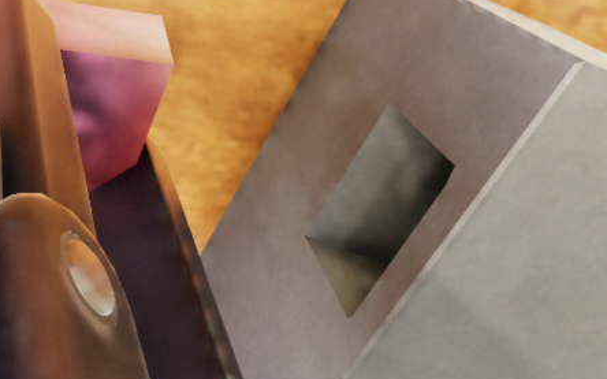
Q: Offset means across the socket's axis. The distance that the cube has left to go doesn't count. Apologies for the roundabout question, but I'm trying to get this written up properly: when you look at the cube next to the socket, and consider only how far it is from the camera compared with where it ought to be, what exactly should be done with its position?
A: Move it farther from the camera
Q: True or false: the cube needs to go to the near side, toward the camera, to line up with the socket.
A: False
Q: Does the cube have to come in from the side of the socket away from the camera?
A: No
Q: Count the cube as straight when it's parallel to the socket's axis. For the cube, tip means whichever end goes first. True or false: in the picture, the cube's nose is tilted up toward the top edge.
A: True
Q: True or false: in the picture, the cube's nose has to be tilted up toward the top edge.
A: False
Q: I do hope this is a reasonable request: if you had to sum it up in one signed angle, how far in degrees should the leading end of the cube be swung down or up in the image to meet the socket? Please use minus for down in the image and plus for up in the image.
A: -4°
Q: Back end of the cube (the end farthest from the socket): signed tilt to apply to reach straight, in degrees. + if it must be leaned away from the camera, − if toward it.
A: -4°
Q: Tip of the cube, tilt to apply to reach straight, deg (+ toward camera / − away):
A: -4°
